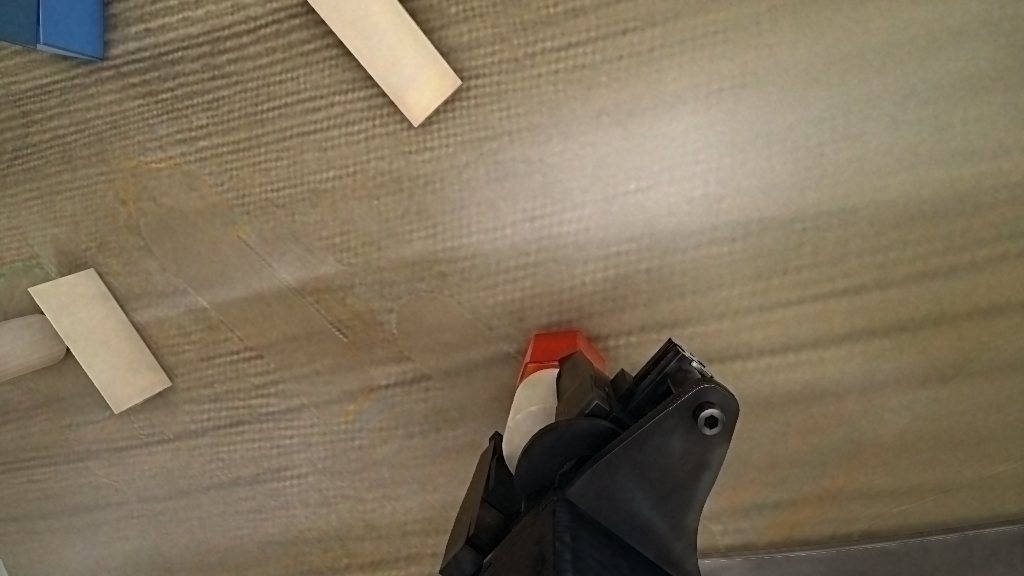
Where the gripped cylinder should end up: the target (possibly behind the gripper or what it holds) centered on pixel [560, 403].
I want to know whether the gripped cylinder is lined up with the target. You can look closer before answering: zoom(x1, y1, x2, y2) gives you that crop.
zoom(440, 290, 660, 510)
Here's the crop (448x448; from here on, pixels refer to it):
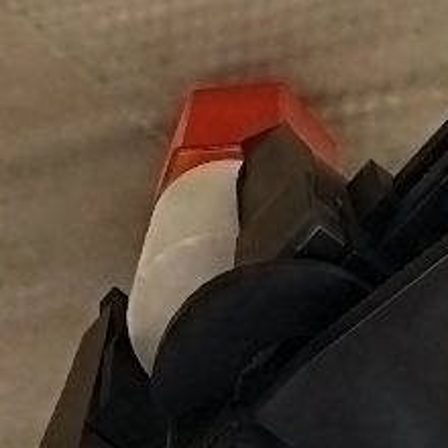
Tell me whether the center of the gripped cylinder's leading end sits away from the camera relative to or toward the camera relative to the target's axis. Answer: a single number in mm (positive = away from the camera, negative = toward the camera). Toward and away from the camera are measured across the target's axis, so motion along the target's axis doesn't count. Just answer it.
-8.7
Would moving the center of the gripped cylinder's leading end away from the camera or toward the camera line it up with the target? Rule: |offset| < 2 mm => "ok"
Away
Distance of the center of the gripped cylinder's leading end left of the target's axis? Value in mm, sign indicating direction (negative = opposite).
2.3
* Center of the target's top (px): (246, 232)
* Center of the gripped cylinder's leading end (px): (233, 238)
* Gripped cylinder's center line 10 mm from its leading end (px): (231, 264)
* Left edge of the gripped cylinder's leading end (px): (150, 229)
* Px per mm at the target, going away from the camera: 4.7
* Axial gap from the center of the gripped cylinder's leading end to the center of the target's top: 21.9 mm
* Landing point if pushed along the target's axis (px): (237, 189)
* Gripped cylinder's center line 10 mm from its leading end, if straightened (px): (230, 264)
